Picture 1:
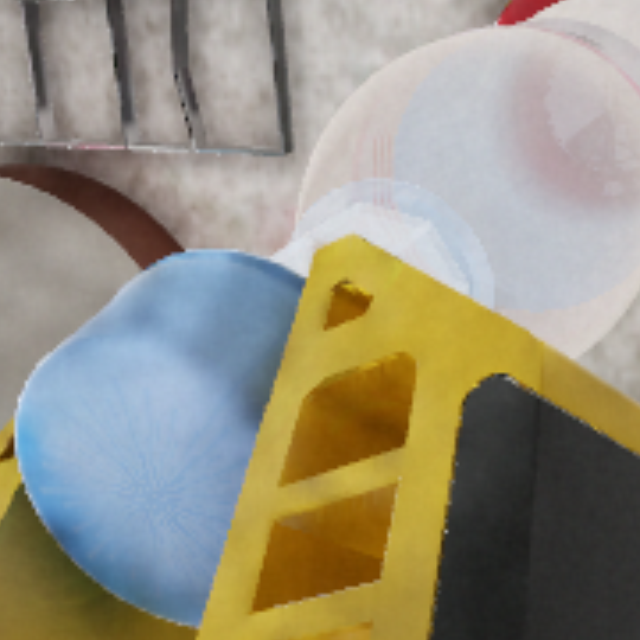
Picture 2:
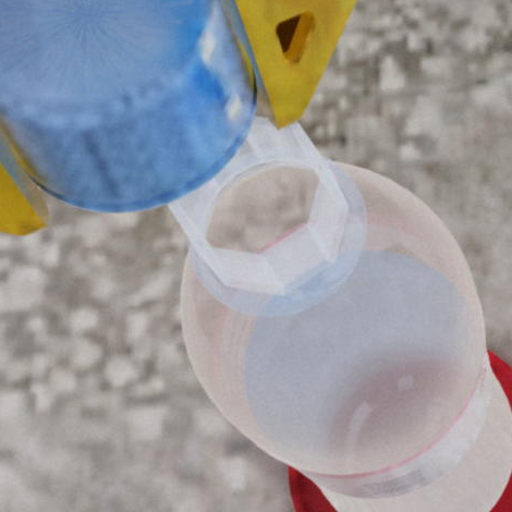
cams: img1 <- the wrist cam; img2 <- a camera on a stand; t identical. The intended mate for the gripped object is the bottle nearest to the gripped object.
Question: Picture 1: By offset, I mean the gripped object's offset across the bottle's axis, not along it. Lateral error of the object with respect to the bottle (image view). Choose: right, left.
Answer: Right
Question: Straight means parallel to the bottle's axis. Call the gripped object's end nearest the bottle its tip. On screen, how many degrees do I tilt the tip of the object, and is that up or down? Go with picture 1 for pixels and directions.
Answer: 9°, down
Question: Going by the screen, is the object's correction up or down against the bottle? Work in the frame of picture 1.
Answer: The correction is down on the screen.
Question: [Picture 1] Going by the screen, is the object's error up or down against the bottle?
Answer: The error is up on the screen.
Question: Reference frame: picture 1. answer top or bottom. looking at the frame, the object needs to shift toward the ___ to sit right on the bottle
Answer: bottom
